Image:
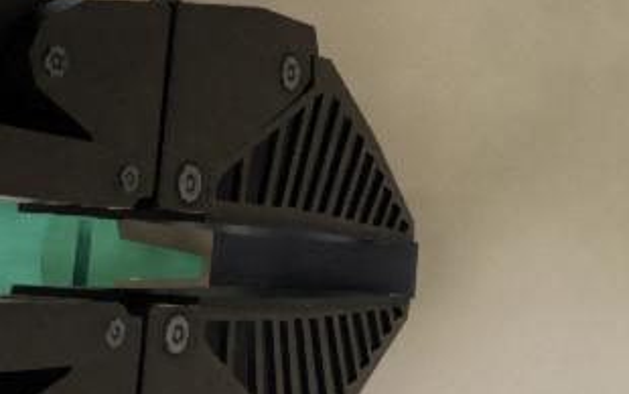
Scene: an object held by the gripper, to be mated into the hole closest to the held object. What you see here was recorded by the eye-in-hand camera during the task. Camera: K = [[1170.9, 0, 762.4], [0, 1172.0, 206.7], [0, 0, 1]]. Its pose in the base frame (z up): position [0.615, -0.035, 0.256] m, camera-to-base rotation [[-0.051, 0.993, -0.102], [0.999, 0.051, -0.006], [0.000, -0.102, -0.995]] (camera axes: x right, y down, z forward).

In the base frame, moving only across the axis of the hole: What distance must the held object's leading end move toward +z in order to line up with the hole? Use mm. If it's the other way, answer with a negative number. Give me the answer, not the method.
0

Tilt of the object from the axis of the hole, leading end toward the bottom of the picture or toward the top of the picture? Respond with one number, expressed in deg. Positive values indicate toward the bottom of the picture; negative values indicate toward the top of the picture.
0

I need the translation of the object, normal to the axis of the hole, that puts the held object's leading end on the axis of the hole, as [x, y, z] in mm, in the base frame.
[0.6, 0.0, -0.5]

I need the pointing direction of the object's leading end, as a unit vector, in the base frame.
[-0.01, -0.99, -0.11]

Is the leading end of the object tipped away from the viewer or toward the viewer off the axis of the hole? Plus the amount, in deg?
away, 6°

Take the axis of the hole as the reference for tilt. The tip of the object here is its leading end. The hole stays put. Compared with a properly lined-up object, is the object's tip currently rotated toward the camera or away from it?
The tip is rotated 6° away from the camera.

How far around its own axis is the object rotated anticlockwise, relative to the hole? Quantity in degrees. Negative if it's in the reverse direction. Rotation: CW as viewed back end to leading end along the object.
2

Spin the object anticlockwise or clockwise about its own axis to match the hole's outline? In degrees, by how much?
clockwise, 2°
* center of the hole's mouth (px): (82, 255)
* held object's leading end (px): (212, 258)
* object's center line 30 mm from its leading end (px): (372, 268)
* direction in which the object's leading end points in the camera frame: [-0.99, -0.05, 0.11]
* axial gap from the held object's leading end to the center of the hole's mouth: 24 mm
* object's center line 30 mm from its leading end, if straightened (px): (379, 267)
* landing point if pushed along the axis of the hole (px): (81, 251)
